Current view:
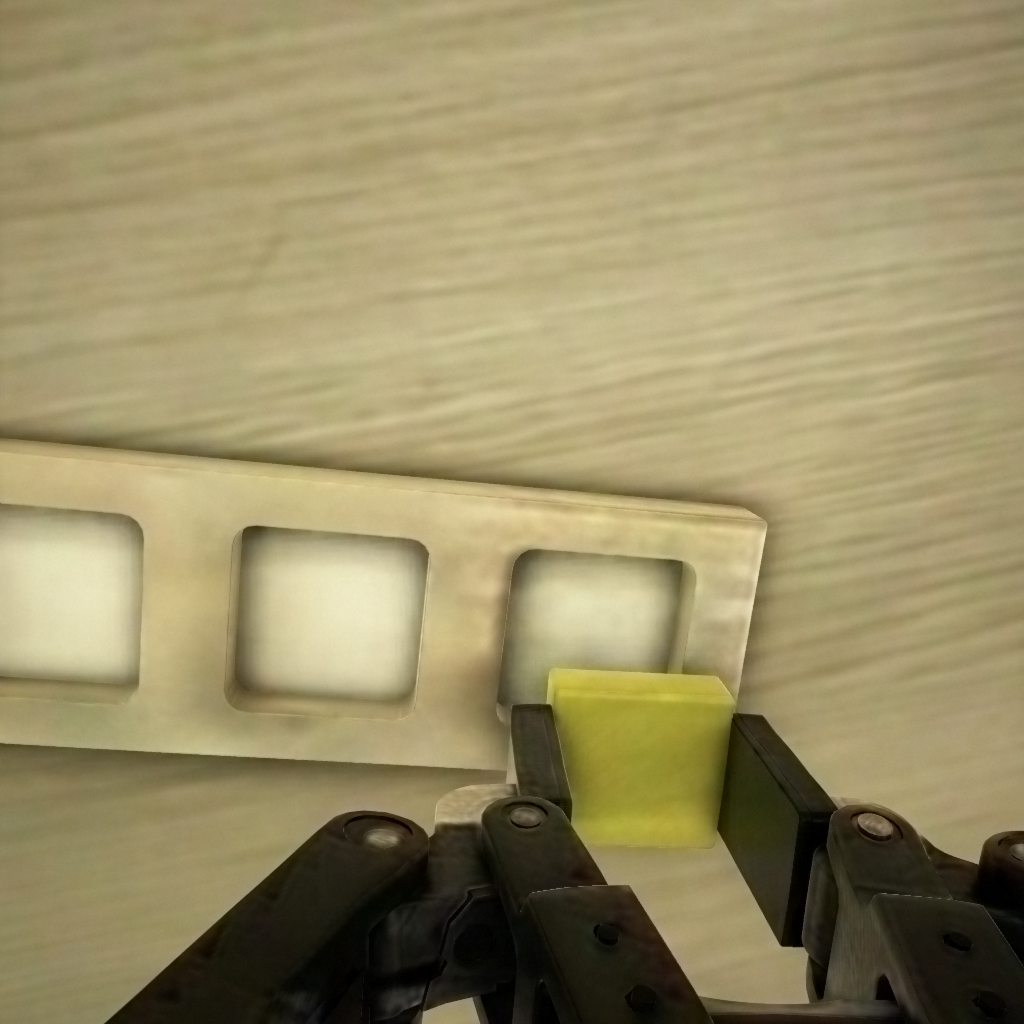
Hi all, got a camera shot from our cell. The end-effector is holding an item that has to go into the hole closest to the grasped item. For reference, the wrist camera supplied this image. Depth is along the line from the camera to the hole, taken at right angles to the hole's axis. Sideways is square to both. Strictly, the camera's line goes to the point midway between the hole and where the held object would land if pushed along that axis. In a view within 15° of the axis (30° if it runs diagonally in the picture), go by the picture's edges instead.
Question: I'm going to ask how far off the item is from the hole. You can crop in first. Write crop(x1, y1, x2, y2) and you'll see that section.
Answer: crop(360, 460, 910, 1010)
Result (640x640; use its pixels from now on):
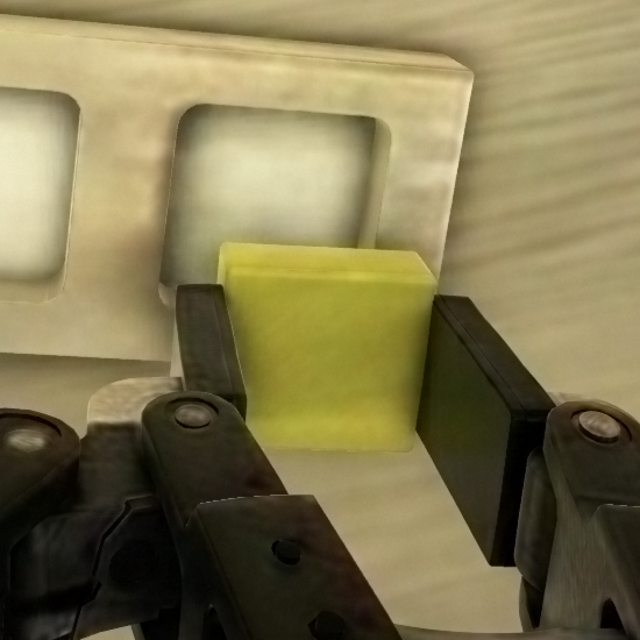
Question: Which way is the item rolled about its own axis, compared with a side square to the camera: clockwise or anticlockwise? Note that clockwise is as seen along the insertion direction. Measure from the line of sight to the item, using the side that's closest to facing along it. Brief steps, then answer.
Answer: Across its leading end, its midline runs from (211, 326) to (406, 334)
Square to the camera, that would run from (218, 367) to (402, 294)
So it's rolled about 26° clockwise
=> clockwise
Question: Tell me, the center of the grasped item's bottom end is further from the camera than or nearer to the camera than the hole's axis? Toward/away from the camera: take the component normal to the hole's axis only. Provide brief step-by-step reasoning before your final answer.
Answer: Leading end at (310, 330), hole at (274, 215)
Gap along the axis ≈ 7.8 mm
Pushed straight in, it lands at (299, 309)
Its miss has a component of 94.8 px further from the camera
Scale that way ≈ 5.57 px/mm
Offset = 94.8 / 5.57 = 17.0 mm
=> further
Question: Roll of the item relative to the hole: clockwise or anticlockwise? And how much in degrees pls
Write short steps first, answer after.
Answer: Across its leading end, its midline runs from (211, 326) to (406, 334)
Matched to the hole, that would run from (212, 323) to (406, 338)
So it's rolled about 2° anticlockwise
=> 2 degrees anticlockwise
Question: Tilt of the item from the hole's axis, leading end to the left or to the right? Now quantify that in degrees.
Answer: 2 degrees right
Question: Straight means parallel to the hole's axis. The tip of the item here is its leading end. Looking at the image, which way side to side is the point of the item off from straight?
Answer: Right
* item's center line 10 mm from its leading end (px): (322, 361)
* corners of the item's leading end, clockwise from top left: (219, 239), (417, 249), (395, 417), (204, 410)
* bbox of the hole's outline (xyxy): [155, 100, 396, 324]
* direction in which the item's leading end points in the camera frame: [-0.06, -0.21, 0.97]
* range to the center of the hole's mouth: 17.6 cm
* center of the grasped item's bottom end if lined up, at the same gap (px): (284, 233)
